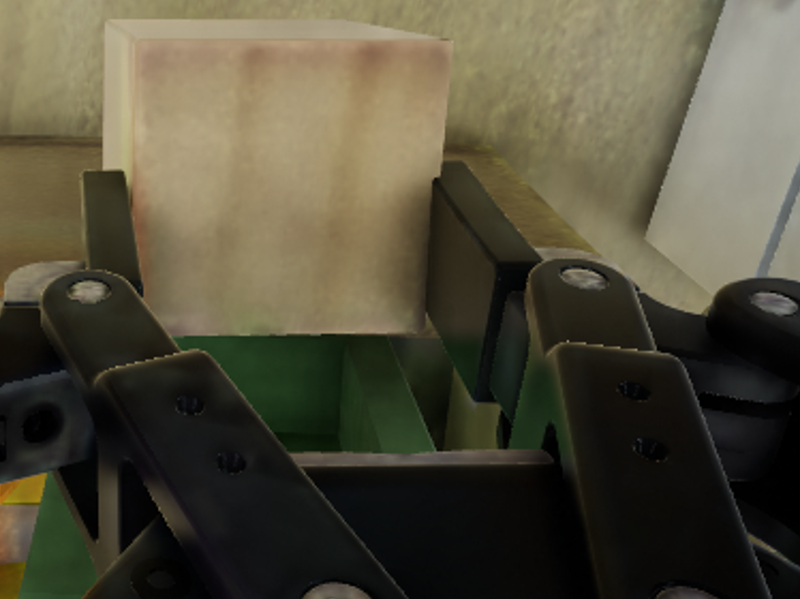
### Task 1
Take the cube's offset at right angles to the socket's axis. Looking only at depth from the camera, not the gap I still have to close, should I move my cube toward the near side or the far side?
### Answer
Toward the far side.
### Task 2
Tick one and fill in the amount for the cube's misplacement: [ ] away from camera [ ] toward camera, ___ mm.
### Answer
Toward camera, 12 mm
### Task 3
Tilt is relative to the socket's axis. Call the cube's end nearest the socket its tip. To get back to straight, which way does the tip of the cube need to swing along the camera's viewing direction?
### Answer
Away from the camera
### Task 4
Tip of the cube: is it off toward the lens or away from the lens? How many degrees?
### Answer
Toward the lens, 5°
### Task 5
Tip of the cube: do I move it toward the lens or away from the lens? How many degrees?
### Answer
Away from the lens, 5°
